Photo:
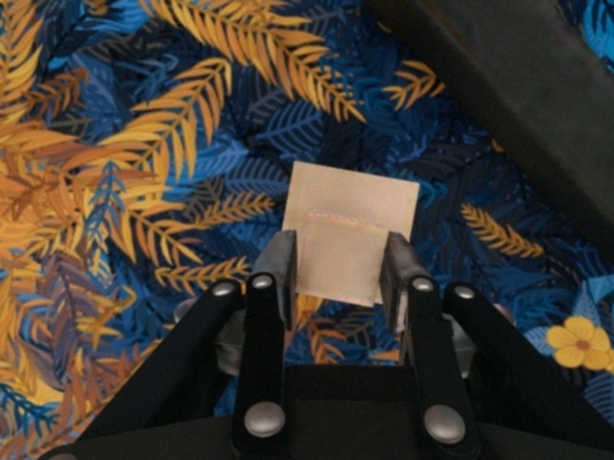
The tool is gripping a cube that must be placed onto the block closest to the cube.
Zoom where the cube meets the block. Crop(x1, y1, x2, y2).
crop(190, 120, 490, 420)
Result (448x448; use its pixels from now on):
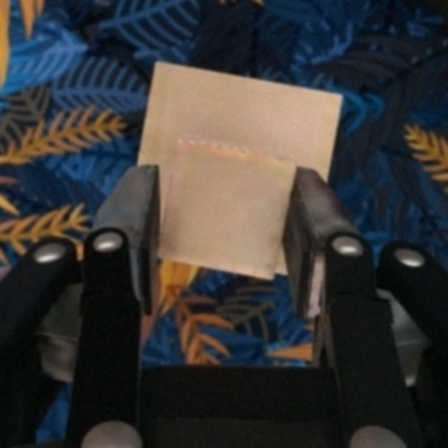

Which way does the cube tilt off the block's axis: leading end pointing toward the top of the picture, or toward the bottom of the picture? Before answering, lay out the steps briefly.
Leading end at (223, 192)
20 mm back along its center line: (225, 204)
If it were straight, that would be at (230, 198)
The difference has a component of 5.5 px toward the bottom of the picture
At about 3.83 px/mm, that's 5.5 / 3.83 = 1.4 mm
Its tail end leans asin(1.4 / 20) = 4° that way, so its leading end points toward the top of the picture
Answer: Up

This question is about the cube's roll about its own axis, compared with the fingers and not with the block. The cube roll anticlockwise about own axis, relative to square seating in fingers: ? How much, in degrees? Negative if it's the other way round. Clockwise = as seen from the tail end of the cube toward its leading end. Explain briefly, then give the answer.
Across its leading end, its midline runs from (173, 183) to (273, 202)
Square in the fingers, that would run from (172, 192) to (274, 193)
So it's rolled about 10° clockwise
Answer: -10

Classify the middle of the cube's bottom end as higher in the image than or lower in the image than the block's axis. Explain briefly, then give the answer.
Leading end at (223, 192), block at (232, 170)
Gap along the axis ≈ 14.8 mm
Pushed straight on, it lands at (219, 189)
Its miss has a component of 18.2 px toward the bottom of the picture
Scale that way ≈ 3.17 px/mm
Offset = 18.2 / 3.17 = 5.7 mm
Answer: Lower

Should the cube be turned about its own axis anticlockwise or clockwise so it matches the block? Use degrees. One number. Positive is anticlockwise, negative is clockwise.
0

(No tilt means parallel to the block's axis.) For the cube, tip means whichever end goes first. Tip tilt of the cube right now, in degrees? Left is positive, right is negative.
-4°

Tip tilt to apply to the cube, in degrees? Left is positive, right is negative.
+4°

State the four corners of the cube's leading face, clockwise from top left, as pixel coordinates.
(182, 133), (283, 151), (263, 251), (164, 232)

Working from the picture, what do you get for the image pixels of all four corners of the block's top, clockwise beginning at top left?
(155, 60), (344, 94), (309, 279), (122, 247)

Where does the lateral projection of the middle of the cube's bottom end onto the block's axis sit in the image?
(238, 173)
